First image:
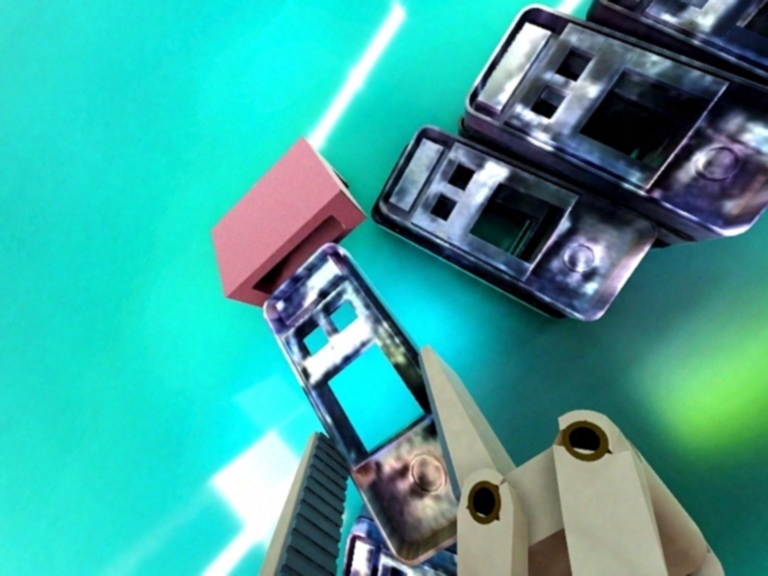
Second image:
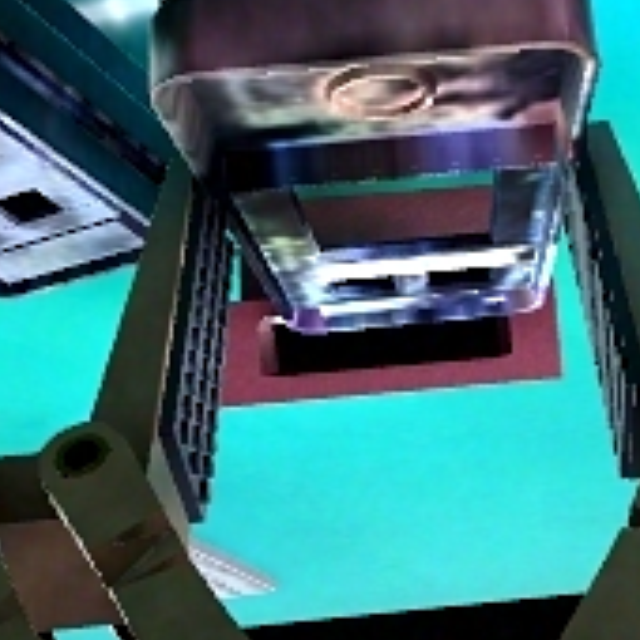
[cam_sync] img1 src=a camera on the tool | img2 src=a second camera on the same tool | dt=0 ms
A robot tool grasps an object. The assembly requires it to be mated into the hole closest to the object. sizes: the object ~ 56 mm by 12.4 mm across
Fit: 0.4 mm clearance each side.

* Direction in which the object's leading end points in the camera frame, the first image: [-0.57, -0.75, 0.32]
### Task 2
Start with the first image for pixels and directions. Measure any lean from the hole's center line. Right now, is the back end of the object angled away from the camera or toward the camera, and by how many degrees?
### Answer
Away from the camera, 9.8 degrees
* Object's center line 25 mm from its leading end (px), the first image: (324, 311)
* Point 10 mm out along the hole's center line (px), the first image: (304, 271)
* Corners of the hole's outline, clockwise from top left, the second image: (257, 319), (507, 298), (512, 356), (261, 378)
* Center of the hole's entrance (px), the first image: (298, 257)
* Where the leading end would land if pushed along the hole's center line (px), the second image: (415, 298)
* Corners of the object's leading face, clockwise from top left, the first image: (262, 303), (327, 241), (339, 247), (278, 304)
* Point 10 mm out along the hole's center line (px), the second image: (384, 336)
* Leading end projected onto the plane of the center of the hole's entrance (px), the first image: (300, 272)
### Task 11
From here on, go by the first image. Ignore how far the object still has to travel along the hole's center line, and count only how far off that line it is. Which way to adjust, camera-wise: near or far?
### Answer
Near.
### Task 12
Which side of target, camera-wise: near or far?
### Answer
Far.
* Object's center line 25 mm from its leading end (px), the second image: (410, 265)
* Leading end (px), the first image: (301, 275)
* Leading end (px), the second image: (415, 297)
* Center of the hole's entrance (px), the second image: (385, 337)
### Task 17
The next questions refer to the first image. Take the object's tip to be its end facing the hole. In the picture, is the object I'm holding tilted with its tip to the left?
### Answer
Yes
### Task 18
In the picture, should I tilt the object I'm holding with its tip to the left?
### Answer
No
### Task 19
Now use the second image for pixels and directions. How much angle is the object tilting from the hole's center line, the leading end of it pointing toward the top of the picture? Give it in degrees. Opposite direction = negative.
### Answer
-12.1
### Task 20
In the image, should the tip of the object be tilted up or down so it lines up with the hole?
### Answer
up
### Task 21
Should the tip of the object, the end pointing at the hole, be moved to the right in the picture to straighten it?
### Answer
No
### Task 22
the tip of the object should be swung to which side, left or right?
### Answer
left
